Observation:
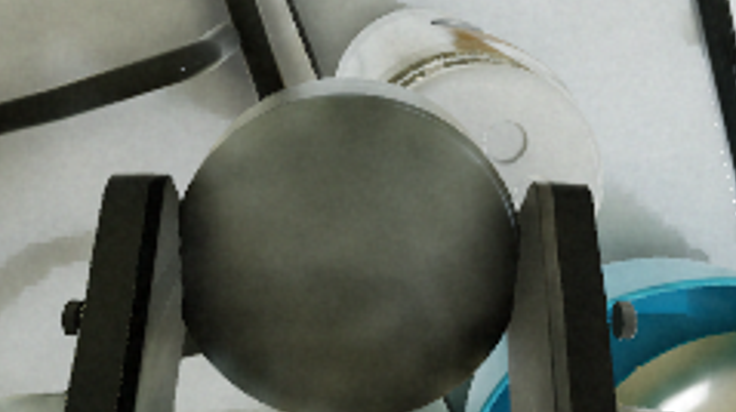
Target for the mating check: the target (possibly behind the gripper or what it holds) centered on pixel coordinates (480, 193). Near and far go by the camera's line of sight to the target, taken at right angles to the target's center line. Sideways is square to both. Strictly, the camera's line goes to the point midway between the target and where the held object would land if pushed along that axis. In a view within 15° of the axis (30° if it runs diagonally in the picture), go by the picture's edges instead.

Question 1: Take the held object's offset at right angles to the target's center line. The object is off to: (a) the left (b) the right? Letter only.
a

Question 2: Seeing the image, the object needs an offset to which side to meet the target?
The right

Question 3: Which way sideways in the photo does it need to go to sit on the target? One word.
right
